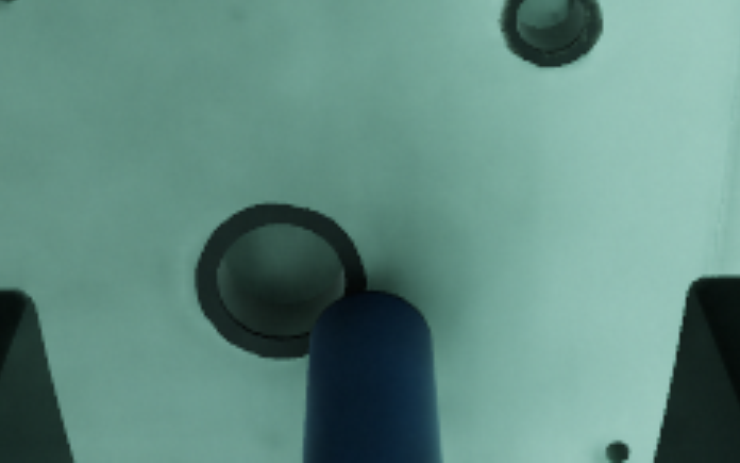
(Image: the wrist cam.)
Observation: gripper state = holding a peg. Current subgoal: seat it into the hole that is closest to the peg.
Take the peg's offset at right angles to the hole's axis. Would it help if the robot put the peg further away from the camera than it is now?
No

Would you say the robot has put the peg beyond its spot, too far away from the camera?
Yes

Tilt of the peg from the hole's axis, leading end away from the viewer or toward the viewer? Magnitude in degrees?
1° away
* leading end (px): (370, 344)
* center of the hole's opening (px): (281, 282)
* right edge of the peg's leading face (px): (432, 346)
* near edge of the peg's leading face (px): (373, 288)
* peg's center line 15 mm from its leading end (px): (371, 414)
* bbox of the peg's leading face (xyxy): [309, 288, 432, 399]
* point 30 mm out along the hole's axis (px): (266, 429)
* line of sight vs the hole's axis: 31°
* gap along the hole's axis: 2.9 mm
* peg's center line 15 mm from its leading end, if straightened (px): (371, 417)
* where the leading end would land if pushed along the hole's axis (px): (370, 331)
